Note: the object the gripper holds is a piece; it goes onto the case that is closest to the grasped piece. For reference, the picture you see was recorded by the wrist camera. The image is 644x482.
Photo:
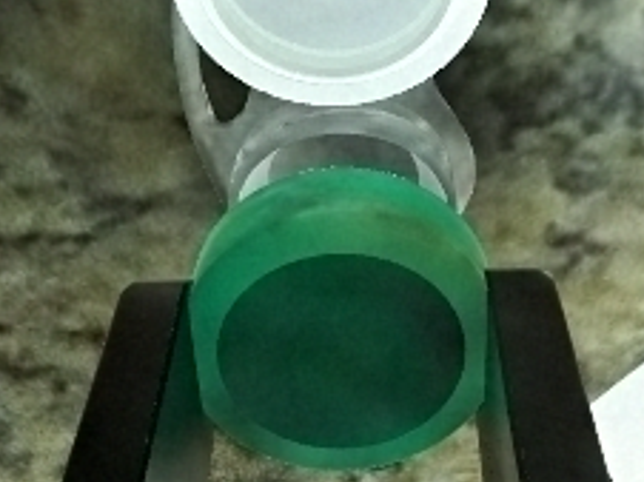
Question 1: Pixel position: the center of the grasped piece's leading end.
(342, 293)

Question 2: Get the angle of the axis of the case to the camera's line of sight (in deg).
42

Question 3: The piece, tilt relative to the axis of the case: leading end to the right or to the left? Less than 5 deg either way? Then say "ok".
ok

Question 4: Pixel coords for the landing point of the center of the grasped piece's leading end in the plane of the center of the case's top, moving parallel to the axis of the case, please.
(343, 217)

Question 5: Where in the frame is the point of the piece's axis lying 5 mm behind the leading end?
(341, 326)

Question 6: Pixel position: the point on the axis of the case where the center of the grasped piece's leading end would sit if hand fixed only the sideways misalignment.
(340, 294)

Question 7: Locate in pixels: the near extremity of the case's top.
(344, 124)

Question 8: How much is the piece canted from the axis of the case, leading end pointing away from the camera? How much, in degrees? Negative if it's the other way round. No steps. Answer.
8

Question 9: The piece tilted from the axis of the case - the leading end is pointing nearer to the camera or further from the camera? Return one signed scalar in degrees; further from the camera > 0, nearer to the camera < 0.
8

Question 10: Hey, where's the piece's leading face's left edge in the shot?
(193, 292)
